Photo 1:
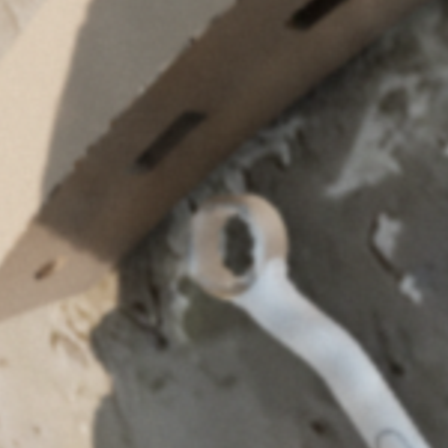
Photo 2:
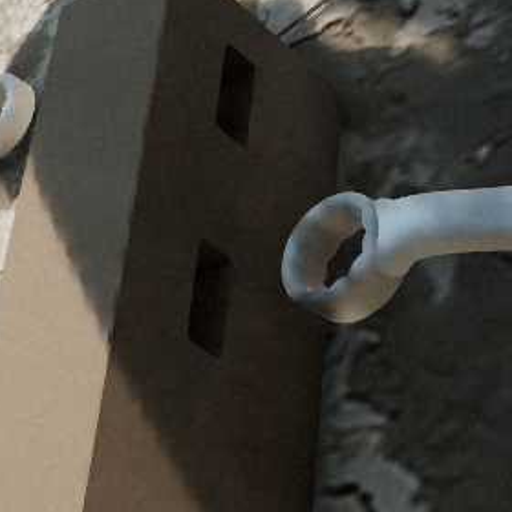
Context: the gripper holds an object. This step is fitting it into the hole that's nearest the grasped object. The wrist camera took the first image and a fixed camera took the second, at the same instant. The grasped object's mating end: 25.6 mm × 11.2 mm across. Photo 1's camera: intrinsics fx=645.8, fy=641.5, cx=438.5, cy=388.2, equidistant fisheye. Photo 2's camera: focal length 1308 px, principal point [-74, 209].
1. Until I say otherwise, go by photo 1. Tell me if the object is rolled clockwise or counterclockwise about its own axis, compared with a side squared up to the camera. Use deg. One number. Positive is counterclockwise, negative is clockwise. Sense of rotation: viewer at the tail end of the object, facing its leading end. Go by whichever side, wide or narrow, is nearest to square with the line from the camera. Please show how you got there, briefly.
Across its leading end, its midline runs from [197, 220] to [225, 191]
Square to the camera, that would run from [191, 218] to [230, 193]
So it's rolled about 32° counterclockwise
Answer: +32
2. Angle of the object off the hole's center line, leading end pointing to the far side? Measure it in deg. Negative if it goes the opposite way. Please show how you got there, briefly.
If it were straight, the object would be seen about 75° from end-on
It's seen about 68° from end-on
Its tail end leans 75 - 68 = 7° to the near side, so its leading end points to the far side
Answer: +7
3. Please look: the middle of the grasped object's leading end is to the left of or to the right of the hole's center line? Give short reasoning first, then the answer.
Leading end at [210, 206], hole at [164, 144]
Gap along the axis ≈ 20.9 mm
Pushed straight in, it lands at [171, 142]
Its miss has a component of 6.6 px right
Scale that way ≈ 3.88 px/mm
Offset = 6.6 / 3.88 = 1.7 mm
Answer: right
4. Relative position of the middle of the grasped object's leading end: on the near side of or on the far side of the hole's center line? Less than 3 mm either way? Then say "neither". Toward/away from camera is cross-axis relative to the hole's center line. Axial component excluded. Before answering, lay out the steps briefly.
Photo 1: leading end at [210, 206], hole at [164, 144]
Photo 2: leading end at [296, 278], hole at [210, 298]
Let g be the gap along the axis, d the offset away from photo 1's camera, and s the offset to the right in photo 1
s ≈ 1.7 mm
In photo 1 it looks 20.1 mm out along the axis: 0.93 g + 0.37 d = 20.1
In photo 2 it looks 1.2 mm across the axis (down is positive): 0.93 d - 0.36 s = 1.2
Solving: g = 20.8 mm, d = 1.9 mm
Answer: neither
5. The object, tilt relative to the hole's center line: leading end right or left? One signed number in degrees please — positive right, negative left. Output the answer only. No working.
0
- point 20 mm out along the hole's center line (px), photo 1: [202, 205]
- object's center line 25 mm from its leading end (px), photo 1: [260, 284]
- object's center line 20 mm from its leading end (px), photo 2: [373, 245]
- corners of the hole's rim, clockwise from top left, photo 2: [200, 235], [233, 260], [221, 362], [186, 338]
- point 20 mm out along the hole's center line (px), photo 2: [285, 276]
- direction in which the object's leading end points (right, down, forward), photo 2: [-0.56, 0.38, 0.73]
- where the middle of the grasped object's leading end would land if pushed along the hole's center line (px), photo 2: [218, 301]
